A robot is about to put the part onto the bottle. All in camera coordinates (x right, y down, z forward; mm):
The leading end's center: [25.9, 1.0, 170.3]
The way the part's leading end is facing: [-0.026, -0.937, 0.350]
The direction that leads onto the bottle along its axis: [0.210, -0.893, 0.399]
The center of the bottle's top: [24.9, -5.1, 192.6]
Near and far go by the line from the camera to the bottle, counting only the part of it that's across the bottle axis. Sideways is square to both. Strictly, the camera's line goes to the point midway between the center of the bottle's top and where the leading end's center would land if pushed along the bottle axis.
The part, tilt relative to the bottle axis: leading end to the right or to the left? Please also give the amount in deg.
left, 13°

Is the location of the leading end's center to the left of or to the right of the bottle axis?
right

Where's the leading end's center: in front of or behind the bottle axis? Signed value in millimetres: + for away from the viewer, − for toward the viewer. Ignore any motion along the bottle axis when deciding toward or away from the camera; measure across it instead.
-17.6

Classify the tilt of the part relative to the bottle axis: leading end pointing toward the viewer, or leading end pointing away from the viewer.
toward
